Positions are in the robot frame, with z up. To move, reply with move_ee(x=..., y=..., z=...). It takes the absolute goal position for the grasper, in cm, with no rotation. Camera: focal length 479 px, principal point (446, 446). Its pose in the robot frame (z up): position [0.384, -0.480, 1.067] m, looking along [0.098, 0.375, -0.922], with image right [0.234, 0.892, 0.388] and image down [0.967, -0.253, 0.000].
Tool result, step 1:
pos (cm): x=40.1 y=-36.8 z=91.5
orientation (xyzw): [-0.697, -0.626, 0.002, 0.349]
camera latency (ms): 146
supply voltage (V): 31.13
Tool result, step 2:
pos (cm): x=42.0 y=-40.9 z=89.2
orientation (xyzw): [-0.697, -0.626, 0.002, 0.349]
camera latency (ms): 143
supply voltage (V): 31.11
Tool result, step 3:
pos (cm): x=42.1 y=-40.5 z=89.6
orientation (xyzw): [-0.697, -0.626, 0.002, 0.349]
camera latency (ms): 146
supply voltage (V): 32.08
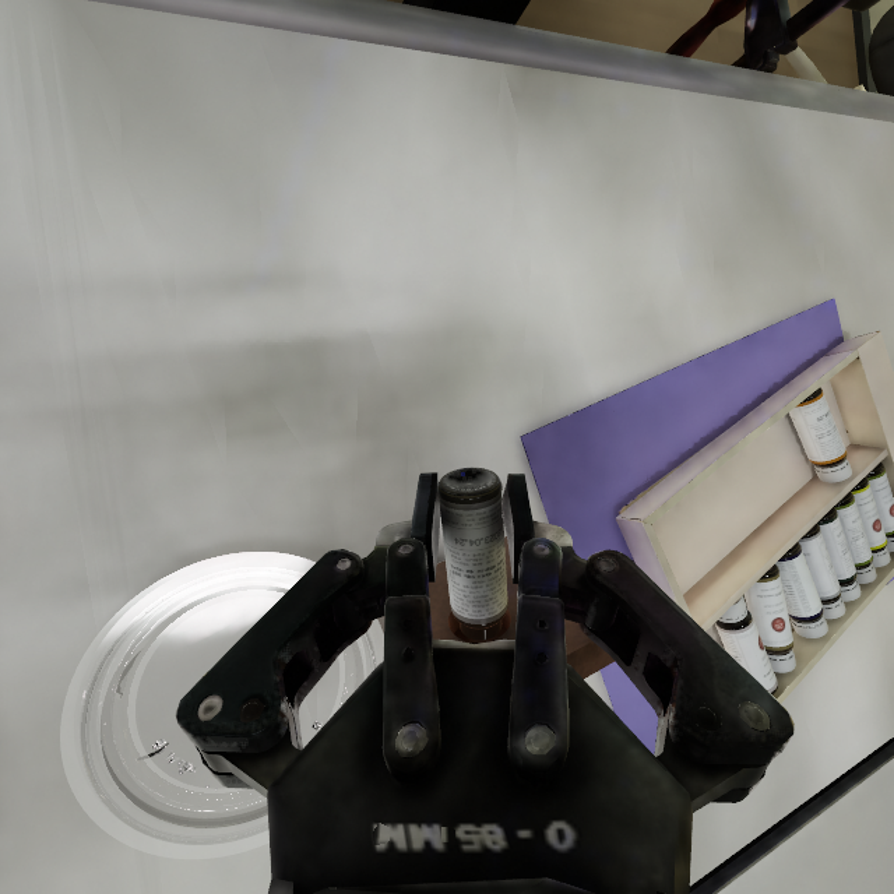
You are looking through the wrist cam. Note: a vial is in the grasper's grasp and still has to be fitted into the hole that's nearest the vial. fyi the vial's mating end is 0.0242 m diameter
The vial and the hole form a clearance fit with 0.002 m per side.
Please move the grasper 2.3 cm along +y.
move_ee(x=42.1, y=-38.2, z=89.6)

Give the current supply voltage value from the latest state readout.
32.08 V

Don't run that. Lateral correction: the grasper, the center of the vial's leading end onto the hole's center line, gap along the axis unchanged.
move_ee(x=41.9, y=-40.2, z=88.9)
